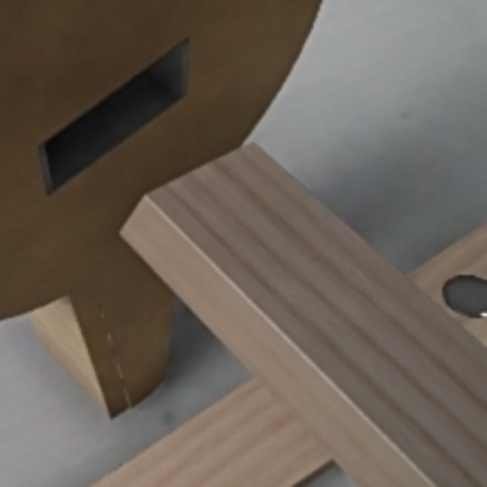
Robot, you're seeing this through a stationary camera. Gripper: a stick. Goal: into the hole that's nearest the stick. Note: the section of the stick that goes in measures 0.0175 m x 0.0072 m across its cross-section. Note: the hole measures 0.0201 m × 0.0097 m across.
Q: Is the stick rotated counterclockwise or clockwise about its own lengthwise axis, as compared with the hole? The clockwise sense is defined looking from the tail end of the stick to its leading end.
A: Clockwise
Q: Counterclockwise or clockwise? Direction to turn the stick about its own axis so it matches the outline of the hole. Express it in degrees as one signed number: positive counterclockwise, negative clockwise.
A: 22.8
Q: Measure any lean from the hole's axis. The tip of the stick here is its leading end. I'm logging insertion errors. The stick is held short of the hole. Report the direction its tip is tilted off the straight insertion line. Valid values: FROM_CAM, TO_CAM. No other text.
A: TO_CAM
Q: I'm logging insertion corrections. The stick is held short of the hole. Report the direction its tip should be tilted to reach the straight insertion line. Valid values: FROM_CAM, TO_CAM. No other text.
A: FROM_CAM
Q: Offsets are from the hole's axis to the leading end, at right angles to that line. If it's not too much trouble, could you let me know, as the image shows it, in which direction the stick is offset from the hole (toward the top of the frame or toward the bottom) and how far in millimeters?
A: Toward the bottom of the frame, 1.1 mm
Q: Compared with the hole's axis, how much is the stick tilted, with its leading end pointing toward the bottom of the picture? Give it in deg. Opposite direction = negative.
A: -6.1
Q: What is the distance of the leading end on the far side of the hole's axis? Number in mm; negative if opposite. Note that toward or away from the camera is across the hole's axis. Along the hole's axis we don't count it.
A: 1.8
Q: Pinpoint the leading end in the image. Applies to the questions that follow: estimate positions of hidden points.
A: (185, 186)
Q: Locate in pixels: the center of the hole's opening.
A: (115, 119)
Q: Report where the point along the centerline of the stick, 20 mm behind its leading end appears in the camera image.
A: (331, 327)
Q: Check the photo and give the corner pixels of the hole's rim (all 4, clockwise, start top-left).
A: (44, 144), (182, 44), (181, 96), (53, 190)
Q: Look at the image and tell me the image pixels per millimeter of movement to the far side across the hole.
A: 4.1
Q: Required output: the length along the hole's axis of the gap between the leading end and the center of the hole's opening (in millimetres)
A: 10.9
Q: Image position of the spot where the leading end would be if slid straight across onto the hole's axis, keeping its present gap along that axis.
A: (187, 174)
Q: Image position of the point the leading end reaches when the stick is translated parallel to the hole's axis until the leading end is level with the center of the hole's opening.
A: (115, 130)
